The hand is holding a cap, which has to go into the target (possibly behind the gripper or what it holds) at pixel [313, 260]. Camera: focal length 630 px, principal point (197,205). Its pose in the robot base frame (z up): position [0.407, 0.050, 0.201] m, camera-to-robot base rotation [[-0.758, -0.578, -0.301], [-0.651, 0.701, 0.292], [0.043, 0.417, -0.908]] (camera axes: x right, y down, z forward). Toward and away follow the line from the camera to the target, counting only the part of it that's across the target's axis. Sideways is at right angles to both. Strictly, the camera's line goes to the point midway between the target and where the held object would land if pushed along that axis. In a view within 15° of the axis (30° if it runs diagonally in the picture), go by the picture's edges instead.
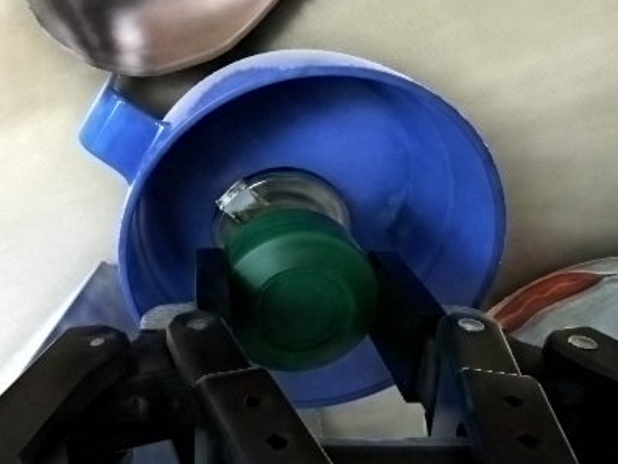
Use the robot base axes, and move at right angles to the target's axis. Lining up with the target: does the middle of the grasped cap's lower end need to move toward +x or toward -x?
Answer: -x
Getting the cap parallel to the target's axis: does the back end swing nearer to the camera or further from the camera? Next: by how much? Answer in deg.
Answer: 2.1° further
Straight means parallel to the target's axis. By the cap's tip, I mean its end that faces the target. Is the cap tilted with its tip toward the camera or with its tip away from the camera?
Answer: It's tilted 2.1° with its tip away from the camera.
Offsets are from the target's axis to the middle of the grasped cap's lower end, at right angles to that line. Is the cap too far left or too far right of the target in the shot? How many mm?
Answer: Left, 7.7 mm
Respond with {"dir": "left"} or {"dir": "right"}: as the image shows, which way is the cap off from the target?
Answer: {"dir": "left"}
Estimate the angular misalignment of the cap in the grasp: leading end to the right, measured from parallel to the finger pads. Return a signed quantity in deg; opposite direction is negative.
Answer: -0.5
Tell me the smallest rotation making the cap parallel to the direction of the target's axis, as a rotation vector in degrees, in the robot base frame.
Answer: [-1, -2, 0]
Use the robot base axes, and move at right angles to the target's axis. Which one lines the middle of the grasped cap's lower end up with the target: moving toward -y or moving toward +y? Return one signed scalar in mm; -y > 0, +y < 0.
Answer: 6.9
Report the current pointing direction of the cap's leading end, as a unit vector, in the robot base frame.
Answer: [-0.03, 0.02, -1.00]
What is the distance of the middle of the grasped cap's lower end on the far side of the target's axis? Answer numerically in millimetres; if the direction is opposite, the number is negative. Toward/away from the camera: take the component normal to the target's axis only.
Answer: 0.2
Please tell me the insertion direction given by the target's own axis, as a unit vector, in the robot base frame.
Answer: [0.00, 0.00, -1.00]
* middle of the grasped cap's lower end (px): (288,275)
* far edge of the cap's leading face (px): (310,332)
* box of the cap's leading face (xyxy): [215, 208, 361, 336]
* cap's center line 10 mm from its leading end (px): (295,294)
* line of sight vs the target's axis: 32.2°
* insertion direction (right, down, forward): [-0.04, -0.42, 0.91]
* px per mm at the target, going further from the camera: 3.1
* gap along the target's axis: 2.8 mm
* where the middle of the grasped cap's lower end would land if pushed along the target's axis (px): (287,270)
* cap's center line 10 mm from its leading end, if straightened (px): (295,295)
